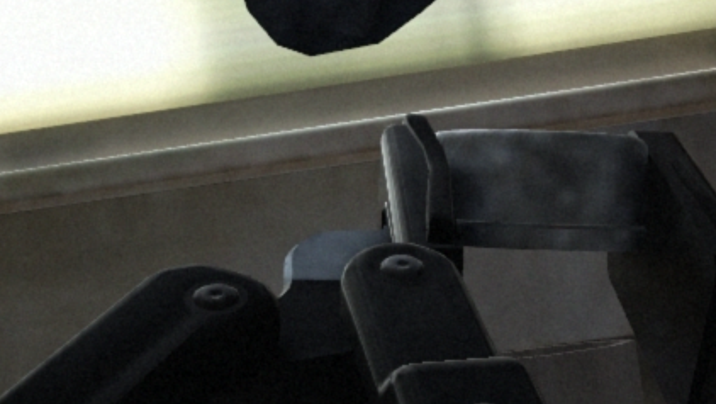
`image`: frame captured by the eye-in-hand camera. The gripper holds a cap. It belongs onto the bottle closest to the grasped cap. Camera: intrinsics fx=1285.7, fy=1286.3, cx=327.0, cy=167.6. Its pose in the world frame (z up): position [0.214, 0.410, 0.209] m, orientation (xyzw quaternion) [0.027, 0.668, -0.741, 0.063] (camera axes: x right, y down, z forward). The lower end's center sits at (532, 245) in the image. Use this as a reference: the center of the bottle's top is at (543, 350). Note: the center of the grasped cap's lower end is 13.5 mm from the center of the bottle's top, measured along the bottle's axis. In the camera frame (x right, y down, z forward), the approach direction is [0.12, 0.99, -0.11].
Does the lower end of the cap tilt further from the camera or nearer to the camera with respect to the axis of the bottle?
further
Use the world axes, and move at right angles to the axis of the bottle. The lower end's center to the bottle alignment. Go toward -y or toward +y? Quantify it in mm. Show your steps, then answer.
Move to the right ≈ -0.5 mm, along [-0.99, 0.10, 0.00]
Move further from the camera ≈ 2.5 mm, along [-0.10, -0.99, 0.00]
y: -0.5 × 0.1 + 2.5 × -0.99 = -2.5 mm
=> 2.5 mm -y
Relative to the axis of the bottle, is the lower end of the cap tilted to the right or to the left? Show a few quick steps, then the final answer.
Lower end at (532, 245)
10 mm back along its center line: (534, 167)
If it were straight, that would be at (521, 168)
The difference has a component of 13.2 px to the right
At about 7.87 px/mm, that's 13.2 / 7.87 = 1.7 mm
Its back end leans asin(1.7 / 10) = 10° that way, so its lower end points to the left
=> left
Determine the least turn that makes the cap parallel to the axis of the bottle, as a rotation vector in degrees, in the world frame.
[5, 9, 0]
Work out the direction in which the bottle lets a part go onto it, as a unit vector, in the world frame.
[0.00, 0.00, -1.00]
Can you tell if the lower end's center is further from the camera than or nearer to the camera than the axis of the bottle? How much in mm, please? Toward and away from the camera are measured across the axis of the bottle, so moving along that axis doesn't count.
Can't tell exactly from this view: somewhere between 15.0 mm nearer and 2.0 mm further. A closer look or another angle would help.
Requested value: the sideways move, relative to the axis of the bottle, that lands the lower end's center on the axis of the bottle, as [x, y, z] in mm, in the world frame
[0.2, -2.6, 0.0]
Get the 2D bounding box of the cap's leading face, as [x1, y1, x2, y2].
[420, 239, 647, 251]
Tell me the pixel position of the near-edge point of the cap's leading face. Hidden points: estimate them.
(531, 250)
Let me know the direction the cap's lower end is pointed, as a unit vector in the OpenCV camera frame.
[-0.03, 1.00, -0.02]
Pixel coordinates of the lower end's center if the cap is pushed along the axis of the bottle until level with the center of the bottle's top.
(547, 351)
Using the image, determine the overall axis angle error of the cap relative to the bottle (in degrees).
10
